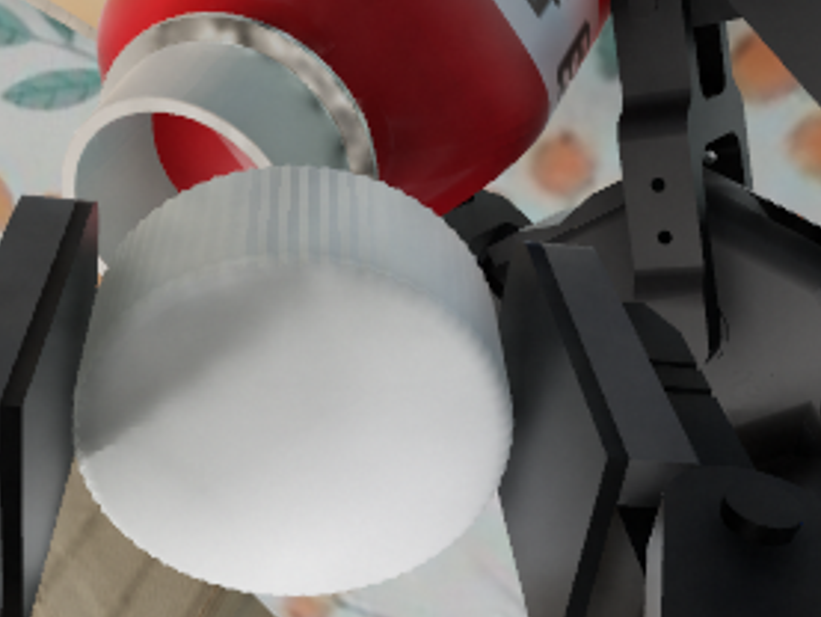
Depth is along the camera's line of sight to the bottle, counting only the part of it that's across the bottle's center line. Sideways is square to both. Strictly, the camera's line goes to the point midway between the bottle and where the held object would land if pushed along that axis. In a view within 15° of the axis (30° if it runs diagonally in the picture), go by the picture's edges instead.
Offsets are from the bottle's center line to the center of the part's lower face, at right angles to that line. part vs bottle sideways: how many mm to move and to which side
18.5 mm, left
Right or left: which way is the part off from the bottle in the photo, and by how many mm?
Right, 18.5 mm
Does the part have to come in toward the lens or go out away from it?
out
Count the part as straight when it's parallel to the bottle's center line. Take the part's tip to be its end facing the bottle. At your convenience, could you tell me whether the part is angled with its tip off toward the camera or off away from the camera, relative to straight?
Away
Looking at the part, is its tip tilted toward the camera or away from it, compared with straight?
away
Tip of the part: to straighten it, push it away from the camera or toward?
Toward
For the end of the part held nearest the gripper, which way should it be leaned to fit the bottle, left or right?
left
